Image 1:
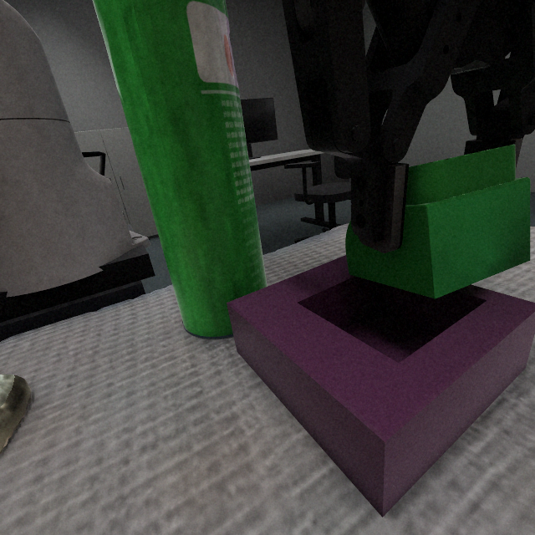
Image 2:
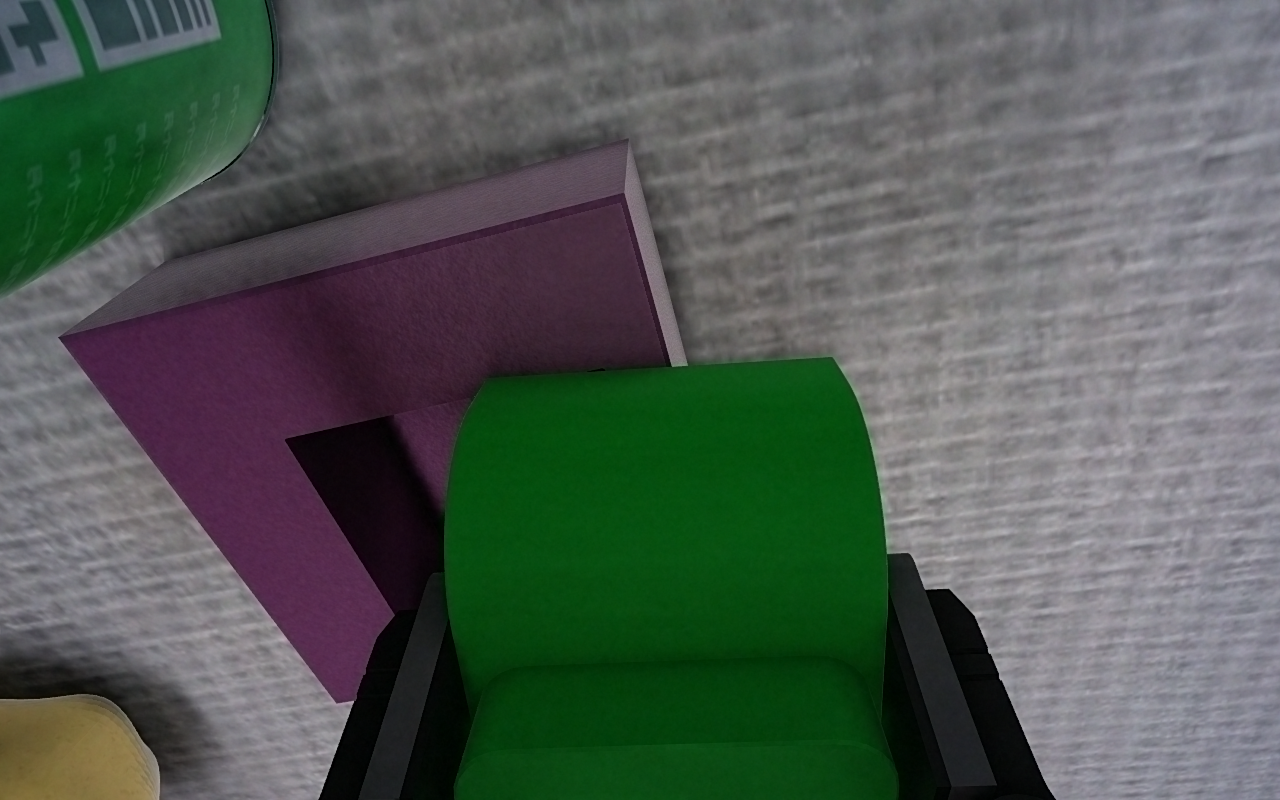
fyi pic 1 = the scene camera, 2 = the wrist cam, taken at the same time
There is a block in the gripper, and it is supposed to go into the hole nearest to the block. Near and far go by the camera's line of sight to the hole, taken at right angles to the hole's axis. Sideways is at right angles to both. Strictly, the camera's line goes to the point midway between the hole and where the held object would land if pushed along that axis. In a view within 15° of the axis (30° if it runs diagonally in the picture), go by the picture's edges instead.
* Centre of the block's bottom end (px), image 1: (429, 268)
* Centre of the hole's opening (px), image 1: (384, 301)
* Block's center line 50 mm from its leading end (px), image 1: (421, 171)
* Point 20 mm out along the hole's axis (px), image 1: (385, 263)
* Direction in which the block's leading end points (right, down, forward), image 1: [0.21, 0.95, 0.23]
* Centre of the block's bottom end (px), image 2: (668, 512)
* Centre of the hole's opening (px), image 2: (496, 525)
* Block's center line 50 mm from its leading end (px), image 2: (668, 718)
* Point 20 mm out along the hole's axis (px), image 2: (478, 601)
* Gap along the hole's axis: 6 mm
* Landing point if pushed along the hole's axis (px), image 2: (667, 492)
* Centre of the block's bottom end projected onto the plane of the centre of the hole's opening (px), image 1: (428, 278)
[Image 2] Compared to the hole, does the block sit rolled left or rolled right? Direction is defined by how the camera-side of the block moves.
Right
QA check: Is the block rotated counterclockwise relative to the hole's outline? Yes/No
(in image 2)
No
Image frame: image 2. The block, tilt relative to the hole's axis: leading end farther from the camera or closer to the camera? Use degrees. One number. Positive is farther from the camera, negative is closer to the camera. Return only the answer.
10
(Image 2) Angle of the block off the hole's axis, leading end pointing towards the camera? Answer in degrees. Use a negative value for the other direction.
-10
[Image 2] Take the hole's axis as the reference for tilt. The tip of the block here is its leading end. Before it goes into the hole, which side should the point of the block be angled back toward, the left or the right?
It should be angled back toward the left.
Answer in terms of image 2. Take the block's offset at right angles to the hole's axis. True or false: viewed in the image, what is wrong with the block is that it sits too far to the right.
True
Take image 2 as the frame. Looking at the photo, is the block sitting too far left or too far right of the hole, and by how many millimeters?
Too far right, 33 mm
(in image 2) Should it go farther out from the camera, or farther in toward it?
Farther out from the camera, 13 mm.
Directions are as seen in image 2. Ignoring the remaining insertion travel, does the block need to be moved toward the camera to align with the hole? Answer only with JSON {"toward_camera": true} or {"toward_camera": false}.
{"toward_camera": false}
